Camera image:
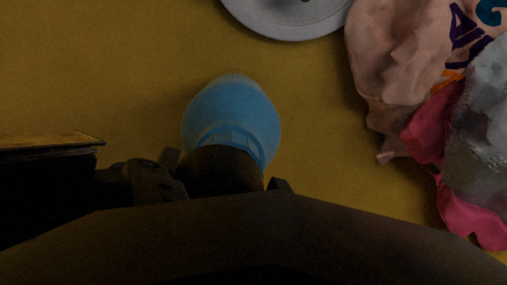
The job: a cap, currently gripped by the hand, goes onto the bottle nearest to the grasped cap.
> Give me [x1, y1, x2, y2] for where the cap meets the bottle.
[120, 60, 310, 250]
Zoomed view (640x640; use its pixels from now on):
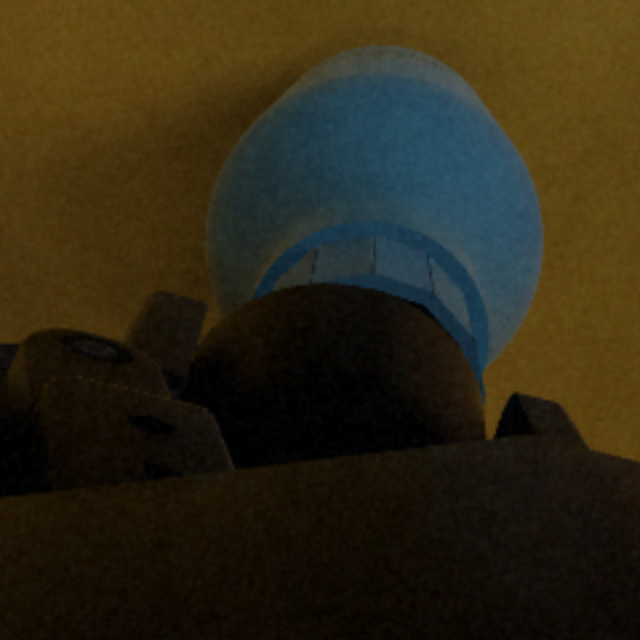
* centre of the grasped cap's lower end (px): [329, 426]
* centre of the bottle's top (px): [364, 391]
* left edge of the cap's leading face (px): [172, 415]
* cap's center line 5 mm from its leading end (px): [327, 445]
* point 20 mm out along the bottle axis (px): [362, 443]
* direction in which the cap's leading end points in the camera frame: [-0.03, -0.36, 0.93]
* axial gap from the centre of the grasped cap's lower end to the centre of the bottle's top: 15.4 mm
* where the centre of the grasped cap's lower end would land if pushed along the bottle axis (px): [333, 387]
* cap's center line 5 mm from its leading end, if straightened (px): [328, 440]
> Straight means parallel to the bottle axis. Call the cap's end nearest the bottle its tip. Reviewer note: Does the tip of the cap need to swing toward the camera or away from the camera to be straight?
The tip needs to swing 8° away from the camera.
